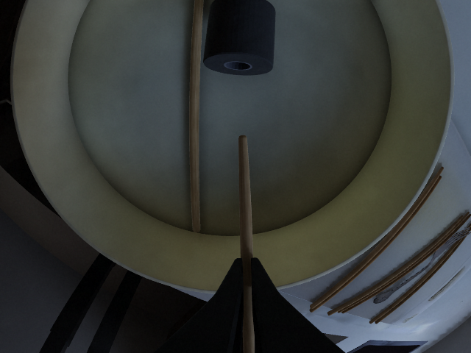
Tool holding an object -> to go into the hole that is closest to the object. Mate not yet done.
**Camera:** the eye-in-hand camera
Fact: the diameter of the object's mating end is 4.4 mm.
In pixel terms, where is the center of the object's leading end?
x=242, y=135
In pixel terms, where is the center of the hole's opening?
x=238, y=65
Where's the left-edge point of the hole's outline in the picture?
x=225, y=65
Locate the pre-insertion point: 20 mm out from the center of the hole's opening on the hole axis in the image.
x=234, y=111
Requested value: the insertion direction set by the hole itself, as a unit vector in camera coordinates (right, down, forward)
[0.08, -0.98, -0.17]
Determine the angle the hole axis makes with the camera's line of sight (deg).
72
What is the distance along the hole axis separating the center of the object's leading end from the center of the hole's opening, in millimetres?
30
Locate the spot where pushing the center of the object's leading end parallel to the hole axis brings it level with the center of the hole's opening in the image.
x=247, y=68
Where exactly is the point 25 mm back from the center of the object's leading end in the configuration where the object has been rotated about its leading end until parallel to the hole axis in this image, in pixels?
x=237, y=192
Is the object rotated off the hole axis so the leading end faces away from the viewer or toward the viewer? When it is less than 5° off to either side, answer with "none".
none
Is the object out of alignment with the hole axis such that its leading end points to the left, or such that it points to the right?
Left
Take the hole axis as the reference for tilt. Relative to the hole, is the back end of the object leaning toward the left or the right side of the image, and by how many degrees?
Toward the right side, 7 degrees
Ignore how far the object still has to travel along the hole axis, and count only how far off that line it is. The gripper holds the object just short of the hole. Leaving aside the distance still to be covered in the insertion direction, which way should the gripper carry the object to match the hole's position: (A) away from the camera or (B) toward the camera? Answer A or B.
B
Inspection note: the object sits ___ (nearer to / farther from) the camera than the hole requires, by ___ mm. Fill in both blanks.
Farther from, 2 mm
